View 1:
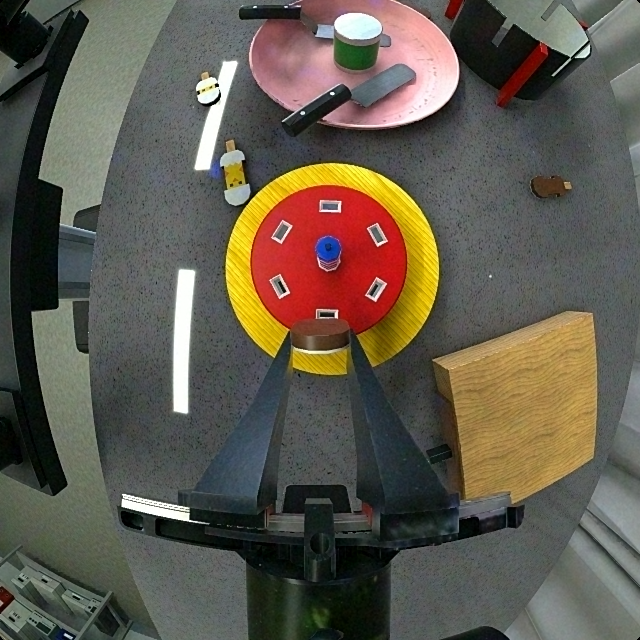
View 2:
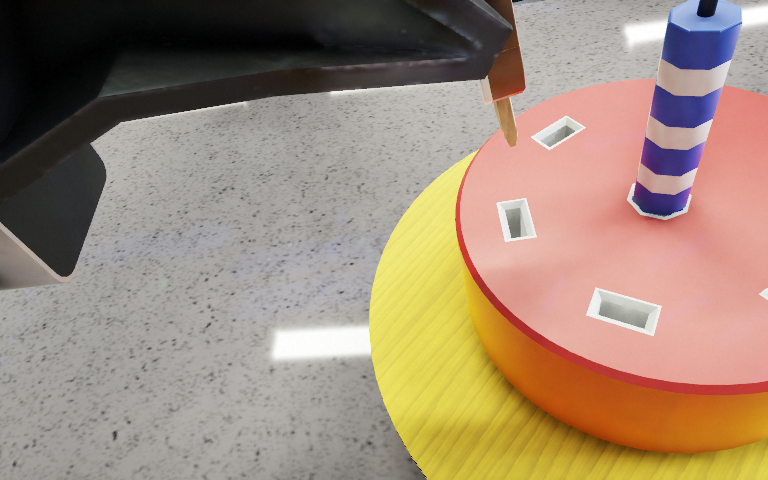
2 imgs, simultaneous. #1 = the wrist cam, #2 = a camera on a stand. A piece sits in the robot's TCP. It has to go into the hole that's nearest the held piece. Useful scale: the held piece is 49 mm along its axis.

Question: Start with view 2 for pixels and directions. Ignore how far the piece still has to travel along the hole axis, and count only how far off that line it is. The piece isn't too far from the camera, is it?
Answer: Yes, it is.

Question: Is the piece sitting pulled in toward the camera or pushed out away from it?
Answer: Pushed out away from the camera, 2.0 mm.

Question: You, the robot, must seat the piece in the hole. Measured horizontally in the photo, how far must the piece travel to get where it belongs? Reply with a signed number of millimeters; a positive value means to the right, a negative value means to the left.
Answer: +0.9 mm

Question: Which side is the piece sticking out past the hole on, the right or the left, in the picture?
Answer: left

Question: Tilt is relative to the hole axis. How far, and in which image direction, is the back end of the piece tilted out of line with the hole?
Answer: 8° to the left
